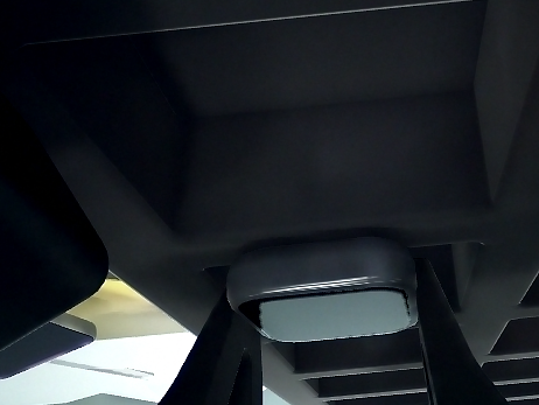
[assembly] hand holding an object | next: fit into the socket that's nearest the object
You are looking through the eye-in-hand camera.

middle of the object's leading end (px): x=328, y=268
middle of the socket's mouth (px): x=350, y=294
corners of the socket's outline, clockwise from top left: x=197, y=269, x=485, y=242, x=461, y=312, x=255, y=331
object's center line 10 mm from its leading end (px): x=331, y=313
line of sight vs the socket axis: 74°
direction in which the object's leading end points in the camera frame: [-0.07, -0.95, 0.31]
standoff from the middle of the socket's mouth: 1 mm
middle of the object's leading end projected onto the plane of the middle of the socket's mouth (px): x=328, y=264

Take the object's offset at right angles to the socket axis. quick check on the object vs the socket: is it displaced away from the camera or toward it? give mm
toward the camera, 25 mm

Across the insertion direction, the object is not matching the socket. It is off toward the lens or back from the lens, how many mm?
Toward the lens, 25 mm.

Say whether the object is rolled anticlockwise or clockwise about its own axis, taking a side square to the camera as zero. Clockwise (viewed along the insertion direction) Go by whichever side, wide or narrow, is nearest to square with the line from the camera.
anticlockwise

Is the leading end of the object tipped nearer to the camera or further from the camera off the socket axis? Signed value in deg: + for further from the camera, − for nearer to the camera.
-1
